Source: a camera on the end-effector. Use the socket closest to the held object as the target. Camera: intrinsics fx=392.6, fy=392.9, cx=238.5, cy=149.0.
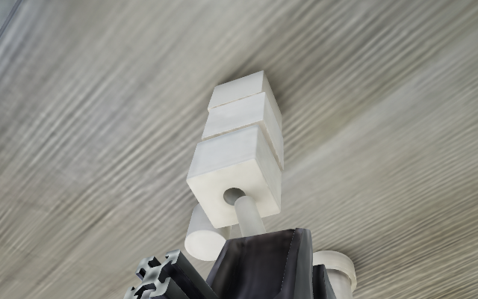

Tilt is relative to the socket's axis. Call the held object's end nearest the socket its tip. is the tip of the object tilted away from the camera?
yes
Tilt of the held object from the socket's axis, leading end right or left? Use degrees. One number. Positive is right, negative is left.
-14
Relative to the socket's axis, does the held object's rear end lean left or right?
right
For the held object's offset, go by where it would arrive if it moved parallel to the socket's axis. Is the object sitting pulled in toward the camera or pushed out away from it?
Pushed out away from the camera, 1.3 mm.
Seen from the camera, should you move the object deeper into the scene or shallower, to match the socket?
Shallower
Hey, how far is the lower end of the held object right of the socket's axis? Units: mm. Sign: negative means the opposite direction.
4.4
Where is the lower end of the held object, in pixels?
[244, 204]
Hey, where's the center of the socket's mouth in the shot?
[234, 197]
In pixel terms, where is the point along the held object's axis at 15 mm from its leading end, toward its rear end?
[251, 227]
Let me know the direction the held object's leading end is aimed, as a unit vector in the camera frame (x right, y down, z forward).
[-0.17, -0.44, 0.88]
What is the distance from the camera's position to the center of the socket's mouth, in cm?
16.0 cm
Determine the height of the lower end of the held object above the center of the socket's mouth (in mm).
2.1 mm
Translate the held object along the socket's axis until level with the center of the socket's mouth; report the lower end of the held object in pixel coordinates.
[245, 200]
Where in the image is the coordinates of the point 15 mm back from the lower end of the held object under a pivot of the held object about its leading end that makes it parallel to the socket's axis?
[241, 231]
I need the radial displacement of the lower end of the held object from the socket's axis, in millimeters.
4.6 mm
